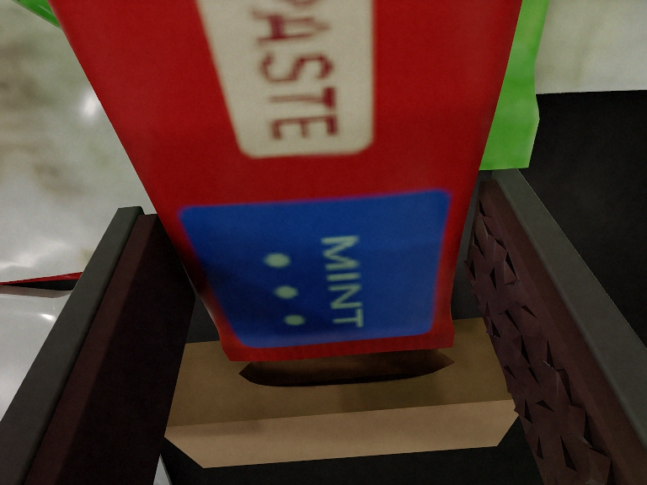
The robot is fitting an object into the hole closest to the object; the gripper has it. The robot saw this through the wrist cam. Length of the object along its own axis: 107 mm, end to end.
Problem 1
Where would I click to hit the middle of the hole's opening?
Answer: (344, 366)
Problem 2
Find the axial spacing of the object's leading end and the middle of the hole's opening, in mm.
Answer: 11.5 mm
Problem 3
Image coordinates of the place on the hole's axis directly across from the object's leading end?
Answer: (341, 345)
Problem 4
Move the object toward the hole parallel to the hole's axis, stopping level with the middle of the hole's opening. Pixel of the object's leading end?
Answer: (343, 375)
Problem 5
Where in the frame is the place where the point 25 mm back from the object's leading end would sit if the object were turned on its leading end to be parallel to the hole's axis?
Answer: (329, 291)
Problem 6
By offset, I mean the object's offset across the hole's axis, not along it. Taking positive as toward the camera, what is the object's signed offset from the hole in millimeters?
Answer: +2.0 mm
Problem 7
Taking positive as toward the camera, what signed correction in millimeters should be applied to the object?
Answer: -2.0 mm
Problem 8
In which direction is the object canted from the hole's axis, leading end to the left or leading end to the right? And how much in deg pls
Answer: 0 degrees
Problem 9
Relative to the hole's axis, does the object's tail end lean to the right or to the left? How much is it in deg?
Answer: 0 degrees
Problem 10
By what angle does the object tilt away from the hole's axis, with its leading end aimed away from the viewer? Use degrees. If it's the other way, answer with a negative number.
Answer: -1
